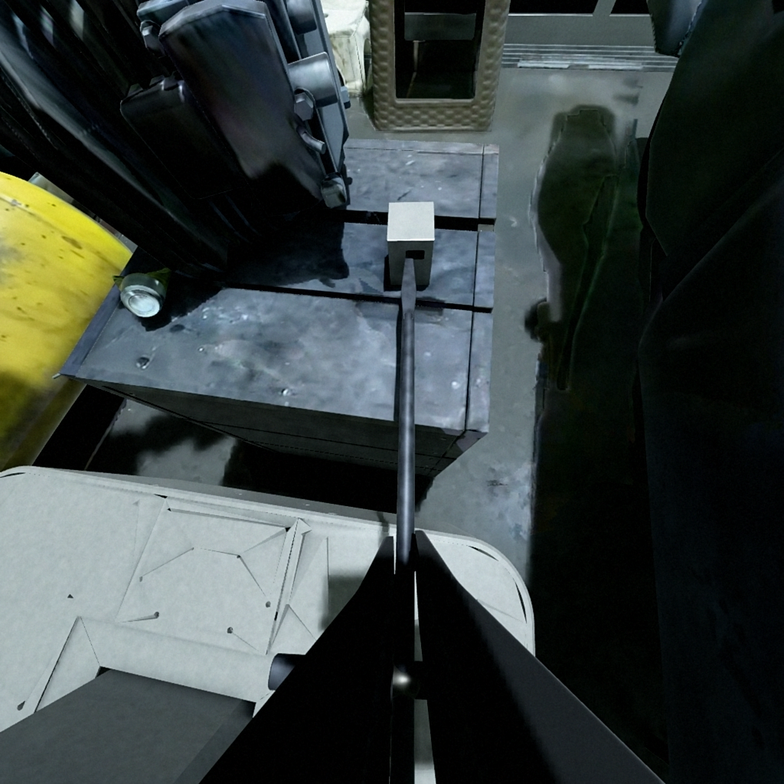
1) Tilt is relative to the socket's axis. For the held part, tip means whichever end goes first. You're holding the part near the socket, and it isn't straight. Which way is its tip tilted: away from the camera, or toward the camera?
away
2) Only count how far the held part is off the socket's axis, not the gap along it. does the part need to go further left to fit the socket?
no
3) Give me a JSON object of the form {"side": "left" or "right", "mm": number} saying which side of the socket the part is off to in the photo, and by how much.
{"side": "left", "mm": 3.7}
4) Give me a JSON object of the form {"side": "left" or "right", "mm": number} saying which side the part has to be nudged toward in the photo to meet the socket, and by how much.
{"side": "right", "mm": 3.7}
